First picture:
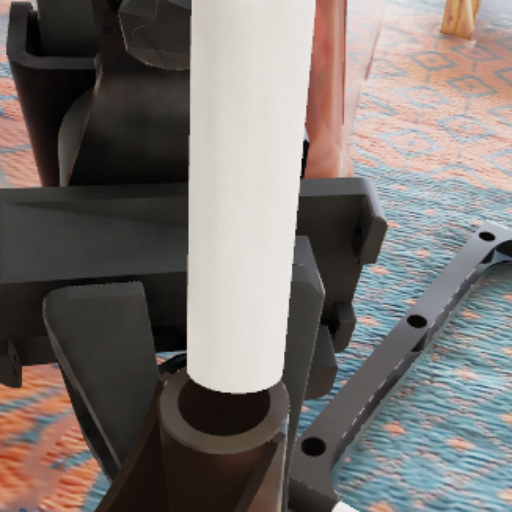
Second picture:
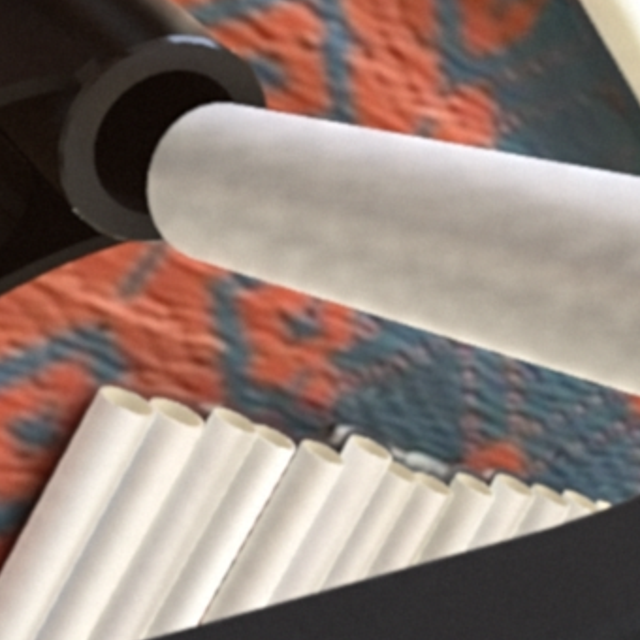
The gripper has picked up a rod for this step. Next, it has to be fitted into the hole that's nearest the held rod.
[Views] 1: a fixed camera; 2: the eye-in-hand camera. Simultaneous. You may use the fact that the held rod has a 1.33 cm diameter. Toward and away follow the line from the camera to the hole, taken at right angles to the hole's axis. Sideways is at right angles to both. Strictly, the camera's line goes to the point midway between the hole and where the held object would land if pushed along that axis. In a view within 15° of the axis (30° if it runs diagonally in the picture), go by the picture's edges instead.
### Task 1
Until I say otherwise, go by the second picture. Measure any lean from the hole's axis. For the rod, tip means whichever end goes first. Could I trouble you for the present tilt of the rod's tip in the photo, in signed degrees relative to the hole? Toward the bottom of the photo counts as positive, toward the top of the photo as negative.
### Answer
+15°
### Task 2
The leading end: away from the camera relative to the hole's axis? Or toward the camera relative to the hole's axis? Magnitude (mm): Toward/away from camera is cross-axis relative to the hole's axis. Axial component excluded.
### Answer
2 mm away
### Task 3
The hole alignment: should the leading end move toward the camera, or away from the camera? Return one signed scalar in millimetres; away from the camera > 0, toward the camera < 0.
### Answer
-2
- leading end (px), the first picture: (235, 368)
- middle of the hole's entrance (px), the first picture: (224, 400)
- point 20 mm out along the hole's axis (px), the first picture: (223, 297)
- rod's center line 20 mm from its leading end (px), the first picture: (242, 232)
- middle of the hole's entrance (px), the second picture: (168, 142)
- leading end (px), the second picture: (219, 182)
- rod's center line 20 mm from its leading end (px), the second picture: (357, 216)
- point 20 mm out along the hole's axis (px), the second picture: (272, 239)
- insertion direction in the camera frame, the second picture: [-0.56, -0.40, 0.73]
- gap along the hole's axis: 7 mm
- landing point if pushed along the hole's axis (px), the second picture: (182, 149)
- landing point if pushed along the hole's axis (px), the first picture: (235, 403)
